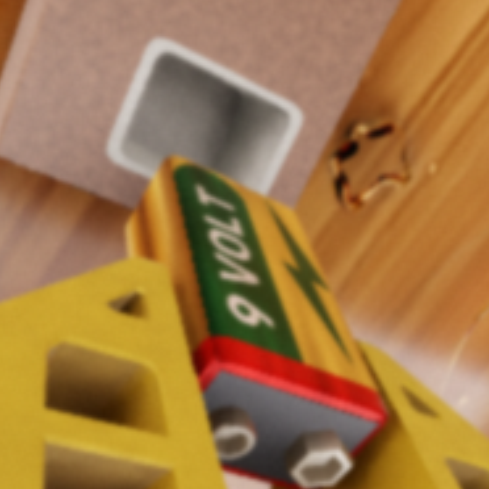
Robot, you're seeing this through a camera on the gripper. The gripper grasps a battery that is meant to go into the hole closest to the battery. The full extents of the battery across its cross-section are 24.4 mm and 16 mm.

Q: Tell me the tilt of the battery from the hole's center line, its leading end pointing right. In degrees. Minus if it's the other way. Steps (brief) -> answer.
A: Leading end at [211, 222]
30 mm back along its center line: [246, 345]
If it were straight, that would be at [278, 295]
The difference has a component of 27.3 px left
At about 7.6 px/mm, that's 27.3 / 7.6 = 3.6 mm
Its back end leans asin(3.6 / 30) = 7° that way, so its leading end points right
Answer: 7
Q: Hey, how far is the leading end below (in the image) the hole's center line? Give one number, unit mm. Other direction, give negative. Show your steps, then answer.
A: Leading end at [211, 222], hole at [207, 134]
Gap along the axis ≈ 24.4 mm
Pushed straight in, it lands at [175, 183]
Its miss has a component of 47.1 px toward the bottom of the picture
Scale that way ≈ 5.39 px/mm
Offset = 47.1 / 5.39 = 8.7 mm
Answer: 8.7
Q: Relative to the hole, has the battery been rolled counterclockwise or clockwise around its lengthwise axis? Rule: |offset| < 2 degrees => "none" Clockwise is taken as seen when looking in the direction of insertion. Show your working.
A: Across its leading end, its midline runs from [143, 192] to [273, 249]
Matched to the hole, that would run from [142, 193] to [274, 247]
So it's rolled about 1° clockwise
Answer: none
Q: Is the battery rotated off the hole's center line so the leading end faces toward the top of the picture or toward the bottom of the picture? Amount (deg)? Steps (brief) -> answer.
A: Leading end at [211, 222]
30 mm back along its center line: [246, 345]
If it were straight, that would be at [278, 295]
The difference has a component of 50.1 px toward the bottom of the picture
At about 7.2 px/mm, that's 50.1 / 7.2 = 7.0 mm
Its back end leans asin(7.0 / 30) = 13° that way, so its leading end points toward the top of the picture
Answer: up, 13 degrees
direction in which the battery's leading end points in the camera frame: [-0.13, -0.65, 0.75]
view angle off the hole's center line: 19 degrees
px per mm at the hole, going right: 5.2
